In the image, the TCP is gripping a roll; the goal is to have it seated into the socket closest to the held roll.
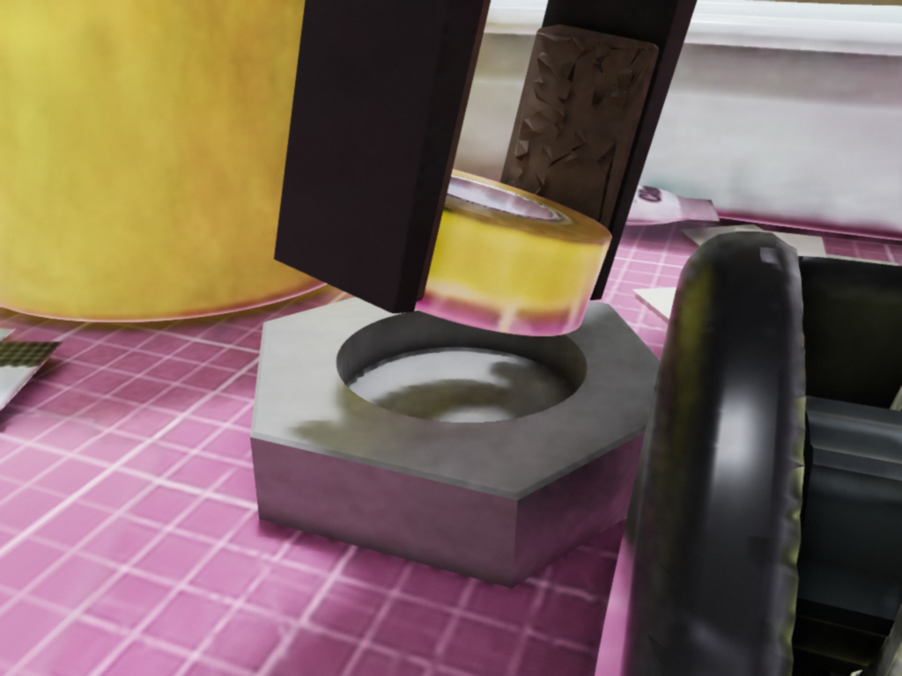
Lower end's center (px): [455, 282]
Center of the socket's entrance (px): [461, 356]
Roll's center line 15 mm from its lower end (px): [480, 198]
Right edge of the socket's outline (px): [586, 359]
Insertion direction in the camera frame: [-0.02, 0.90, 0.43]
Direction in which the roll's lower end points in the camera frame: [-0.28, 0.91, 0.31]
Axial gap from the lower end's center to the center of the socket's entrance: 18.1 mm
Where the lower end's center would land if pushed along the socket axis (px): [453, 375]
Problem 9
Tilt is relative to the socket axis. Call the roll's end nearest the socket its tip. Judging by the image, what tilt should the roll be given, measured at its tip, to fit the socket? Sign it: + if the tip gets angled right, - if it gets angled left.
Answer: 15°
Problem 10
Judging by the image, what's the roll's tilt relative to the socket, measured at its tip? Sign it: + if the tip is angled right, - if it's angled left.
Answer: -15°
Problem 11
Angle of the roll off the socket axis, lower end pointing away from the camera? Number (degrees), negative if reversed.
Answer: -7
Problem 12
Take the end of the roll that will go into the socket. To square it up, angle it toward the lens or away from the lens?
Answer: Away from the lens
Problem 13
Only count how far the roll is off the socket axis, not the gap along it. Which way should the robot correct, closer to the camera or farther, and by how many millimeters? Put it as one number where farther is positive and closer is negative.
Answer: +7.7 mm
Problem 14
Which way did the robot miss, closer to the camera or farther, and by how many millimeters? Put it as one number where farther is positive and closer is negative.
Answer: -7.7 mm
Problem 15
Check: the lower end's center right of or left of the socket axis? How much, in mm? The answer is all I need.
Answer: Left, 1.5 mm
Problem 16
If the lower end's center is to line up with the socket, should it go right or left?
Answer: Right
